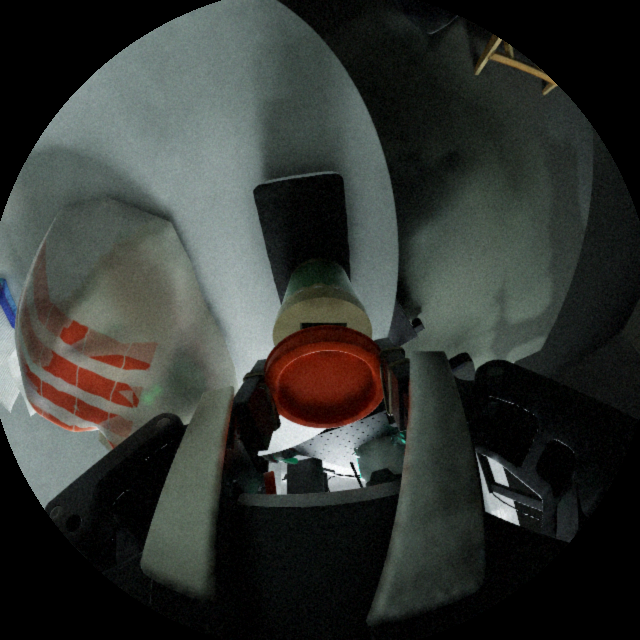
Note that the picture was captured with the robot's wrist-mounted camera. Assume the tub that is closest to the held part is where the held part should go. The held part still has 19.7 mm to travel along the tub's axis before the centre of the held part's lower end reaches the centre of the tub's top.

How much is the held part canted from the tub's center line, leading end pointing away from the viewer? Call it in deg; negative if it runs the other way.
13
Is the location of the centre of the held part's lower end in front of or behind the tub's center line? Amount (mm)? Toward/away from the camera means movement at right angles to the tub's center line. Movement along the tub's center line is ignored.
behind, 4.2 mm
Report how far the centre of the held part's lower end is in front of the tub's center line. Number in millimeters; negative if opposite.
-4.2
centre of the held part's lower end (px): (325, 379)
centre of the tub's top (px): (322, 339)
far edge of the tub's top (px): (325, 370)
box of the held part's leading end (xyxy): [263, 324, 386, 418]
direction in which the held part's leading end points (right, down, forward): [-0.03, -0.45, 0.89]
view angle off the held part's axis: 42 degrees
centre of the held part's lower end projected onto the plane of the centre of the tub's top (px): (323, 346)
